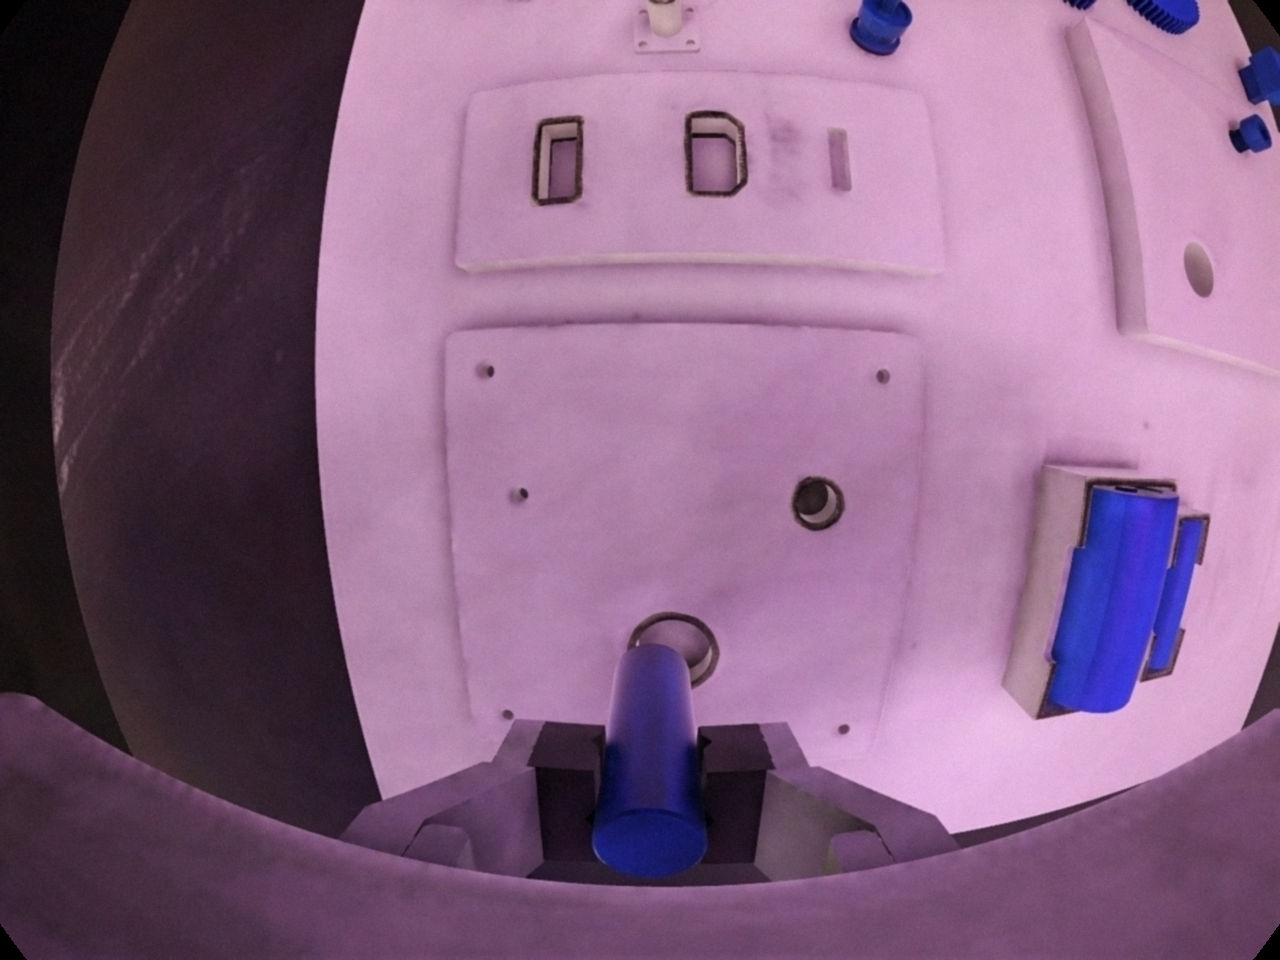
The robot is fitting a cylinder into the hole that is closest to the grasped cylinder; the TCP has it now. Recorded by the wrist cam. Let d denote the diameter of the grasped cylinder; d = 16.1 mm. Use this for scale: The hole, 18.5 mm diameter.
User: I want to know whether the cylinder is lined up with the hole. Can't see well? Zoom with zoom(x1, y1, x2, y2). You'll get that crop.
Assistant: zoom(470, 510, 820, 860)
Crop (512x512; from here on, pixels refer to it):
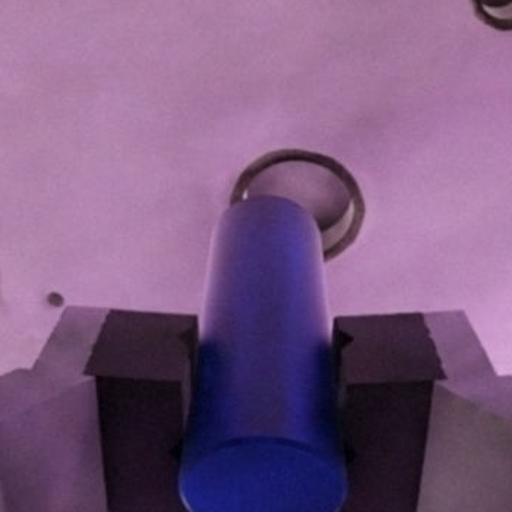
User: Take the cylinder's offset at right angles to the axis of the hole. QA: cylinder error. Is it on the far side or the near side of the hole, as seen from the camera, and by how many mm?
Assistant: Near side, 2.3 mm
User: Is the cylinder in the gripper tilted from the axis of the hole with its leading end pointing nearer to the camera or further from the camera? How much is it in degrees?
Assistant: Nearer, 1°
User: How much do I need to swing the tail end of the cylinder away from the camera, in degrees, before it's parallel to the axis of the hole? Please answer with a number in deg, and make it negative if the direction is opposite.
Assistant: -1
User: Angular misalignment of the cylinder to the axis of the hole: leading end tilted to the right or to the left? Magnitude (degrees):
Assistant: Left, 4°
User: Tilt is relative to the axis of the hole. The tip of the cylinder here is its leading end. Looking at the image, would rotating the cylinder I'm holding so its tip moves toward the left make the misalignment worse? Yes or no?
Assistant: Yes
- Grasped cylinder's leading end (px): (266, 240)
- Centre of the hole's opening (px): (297, 211)
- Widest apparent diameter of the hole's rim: 112 px
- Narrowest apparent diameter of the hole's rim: 96 px
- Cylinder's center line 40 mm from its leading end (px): (262, 430)
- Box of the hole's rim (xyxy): [241, 160, 353, 258]
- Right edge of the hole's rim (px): (353, 217)
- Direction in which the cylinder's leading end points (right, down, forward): [0.03, -0.18, 0.98]
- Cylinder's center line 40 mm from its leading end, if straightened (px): (233, 423)
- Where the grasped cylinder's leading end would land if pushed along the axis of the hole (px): (274, 196)
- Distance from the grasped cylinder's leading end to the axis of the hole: 4.7 mm
